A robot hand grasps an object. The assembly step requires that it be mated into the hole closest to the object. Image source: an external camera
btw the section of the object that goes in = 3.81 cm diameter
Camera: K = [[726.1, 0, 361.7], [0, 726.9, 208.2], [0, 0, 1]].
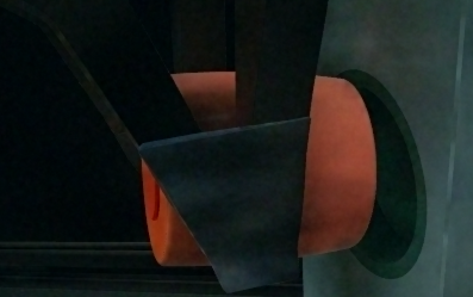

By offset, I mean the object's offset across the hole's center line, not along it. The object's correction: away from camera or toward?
Away from the camera.
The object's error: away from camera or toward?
Toward the camera.
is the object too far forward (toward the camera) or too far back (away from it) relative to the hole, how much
too far forward, 6.7 mm
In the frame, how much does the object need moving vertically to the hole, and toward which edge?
3.8 mm, toward the bottom edge
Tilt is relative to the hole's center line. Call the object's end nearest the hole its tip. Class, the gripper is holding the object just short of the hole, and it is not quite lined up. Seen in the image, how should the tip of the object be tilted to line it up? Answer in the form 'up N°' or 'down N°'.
up 10°
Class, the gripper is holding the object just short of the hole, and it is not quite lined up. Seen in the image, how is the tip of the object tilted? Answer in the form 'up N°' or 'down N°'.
down 10°
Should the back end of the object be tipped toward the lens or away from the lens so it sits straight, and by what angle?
Toward the lens, 4°
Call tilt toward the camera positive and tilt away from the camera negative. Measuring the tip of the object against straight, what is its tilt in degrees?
+4°
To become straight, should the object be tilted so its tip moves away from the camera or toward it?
It should be tilted so its tip moves away from the camera.
